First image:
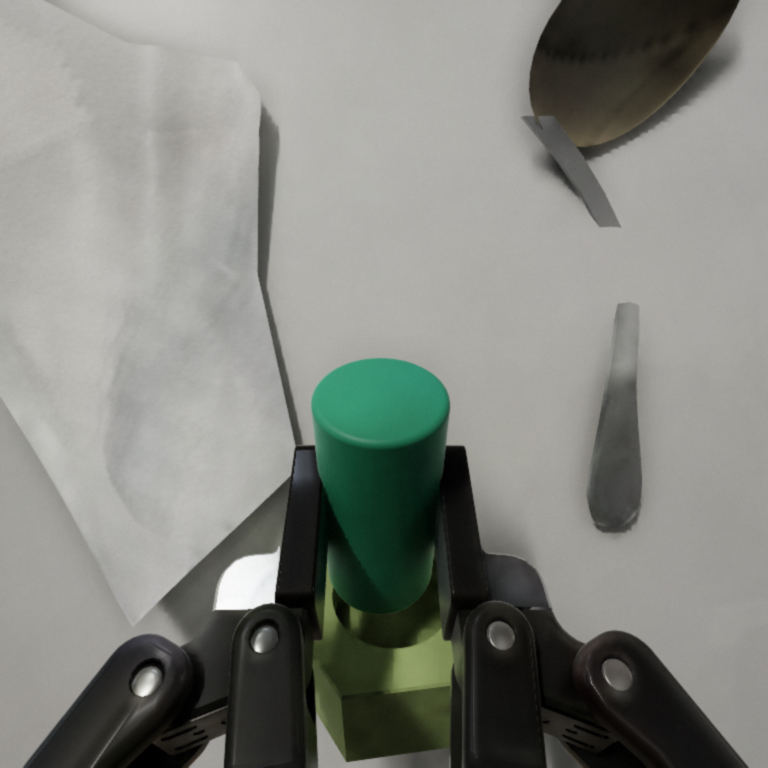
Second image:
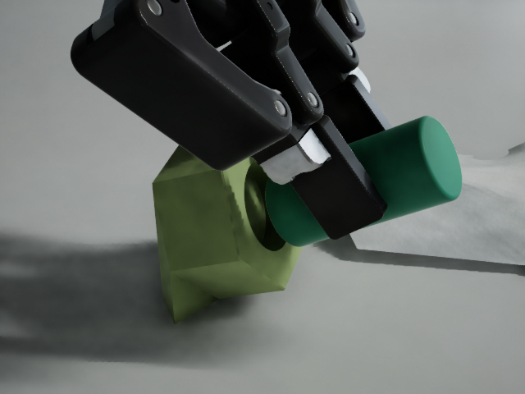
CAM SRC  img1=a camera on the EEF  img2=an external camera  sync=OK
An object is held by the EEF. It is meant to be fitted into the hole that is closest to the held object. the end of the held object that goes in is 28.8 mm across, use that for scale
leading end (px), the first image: (380, 566)
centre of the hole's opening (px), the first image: (392, 591)
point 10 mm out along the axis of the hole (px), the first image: (392, 566)
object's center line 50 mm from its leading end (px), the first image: (380, 435)
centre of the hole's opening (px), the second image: (268, 204)
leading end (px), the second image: (287, 208)
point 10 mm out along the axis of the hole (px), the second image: (293, 200)
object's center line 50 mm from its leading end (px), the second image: (411, 167)
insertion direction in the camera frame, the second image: [-0.86, 0.17, 0.48]
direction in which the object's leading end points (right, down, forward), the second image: [-0.80, 0.28, 0.54]
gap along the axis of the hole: 4.8 mm
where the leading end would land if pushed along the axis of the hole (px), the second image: (276, 211)
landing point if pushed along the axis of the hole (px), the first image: (380, 578)

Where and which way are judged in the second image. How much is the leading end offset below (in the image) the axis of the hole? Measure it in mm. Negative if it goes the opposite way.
2.7

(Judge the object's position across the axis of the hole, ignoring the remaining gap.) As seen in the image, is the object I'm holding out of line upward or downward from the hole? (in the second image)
downward

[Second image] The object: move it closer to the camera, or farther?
Closer

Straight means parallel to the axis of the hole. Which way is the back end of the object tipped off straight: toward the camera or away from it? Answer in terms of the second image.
The back end is tipped toward the camera.

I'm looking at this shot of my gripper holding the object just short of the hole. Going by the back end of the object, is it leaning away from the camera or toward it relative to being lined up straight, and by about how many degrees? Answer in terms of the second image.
Toward the camera, 4°

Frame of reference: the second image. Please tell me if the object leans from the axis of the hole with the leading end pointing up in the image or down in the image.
down

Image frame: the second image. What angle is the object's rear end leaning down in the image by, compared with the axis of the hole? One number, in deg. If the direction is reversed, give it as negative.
-7
